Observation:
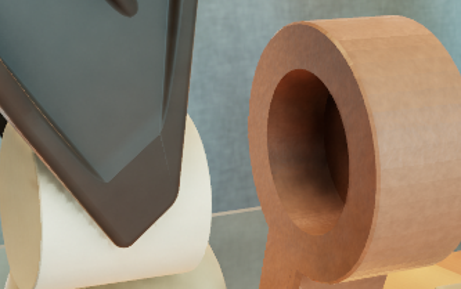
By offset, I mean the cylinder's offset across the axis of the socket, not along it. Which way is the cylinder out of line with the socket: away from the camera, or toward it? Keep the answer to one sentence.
It is out of line toward the camera.
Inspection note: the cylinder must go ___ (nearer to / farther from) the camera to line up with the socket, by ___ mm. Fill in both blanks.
Farther from, 12.1 mm
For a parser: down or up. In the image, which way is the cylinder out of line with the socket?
down
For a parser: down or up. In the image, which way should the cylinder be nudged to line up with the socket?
up
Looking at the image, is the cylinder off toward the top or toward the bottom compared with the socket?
It's off toward the bottom of the image.
